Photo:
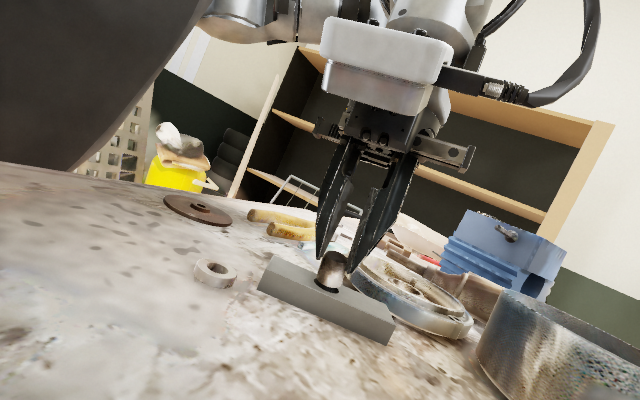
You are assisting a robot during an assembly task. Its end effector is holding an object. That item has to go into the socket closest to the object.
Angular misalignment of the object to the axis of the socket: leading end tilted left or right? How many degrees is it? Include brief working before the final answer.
Leading end at x=328, y=279
10 mm back along its center line: x=333, y=265
If it were straight, that would be at x=335, y=265
The difference has a component of 1.5 px left
At about 1.63 px/mm, that's 1.5 / 1.63 = 0.9 mm
Its rear end leans asin(0.9 / 10) = 5° that way, so its leading end points right
Answer: right, 5°
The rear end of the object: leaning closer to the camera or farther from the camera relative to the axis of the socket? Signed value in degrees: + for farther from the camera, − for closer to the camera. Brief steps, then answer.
If it were straight, the object would be seen about 73° from end-on
It's seen about 63° from end-on
Its rear end leans 73 - 63 = 10° closer to the camera, so its leading end points farther from the camera
Answer: -10
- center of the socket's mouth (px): x=326, y=285
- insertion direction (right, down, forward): [-0.41, 0.91, 0.09]
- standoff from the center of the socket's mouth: 3.6 mm
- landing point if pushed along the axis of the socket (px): x=326, y=285
